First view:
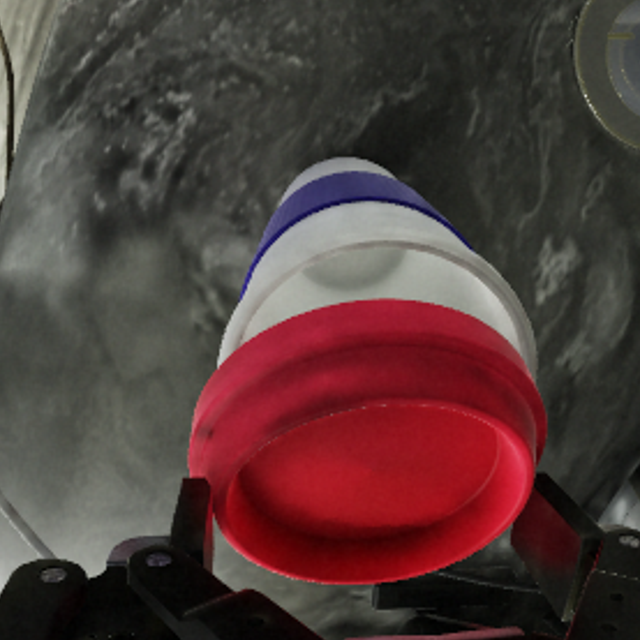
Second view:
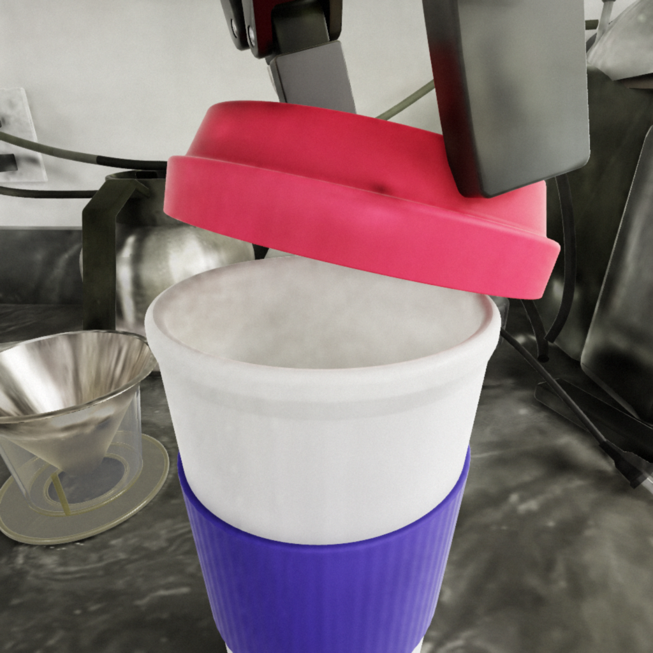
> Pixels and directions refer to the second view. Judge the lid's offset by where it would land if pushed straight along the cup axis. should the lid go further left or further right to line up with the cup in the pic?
further left
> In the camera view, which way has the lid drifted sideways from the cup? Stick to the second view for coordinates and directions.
To the right
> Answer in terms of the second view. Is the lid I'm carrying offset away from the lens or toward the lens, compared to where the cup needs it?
It's offset toward the lens.
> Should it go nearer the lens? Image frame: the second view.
No
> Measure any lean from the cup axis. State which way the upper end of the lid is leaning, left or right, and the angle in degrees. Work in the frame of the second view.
Right, 12 degrees
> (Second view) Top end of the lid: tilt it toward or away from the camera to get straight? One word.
toward
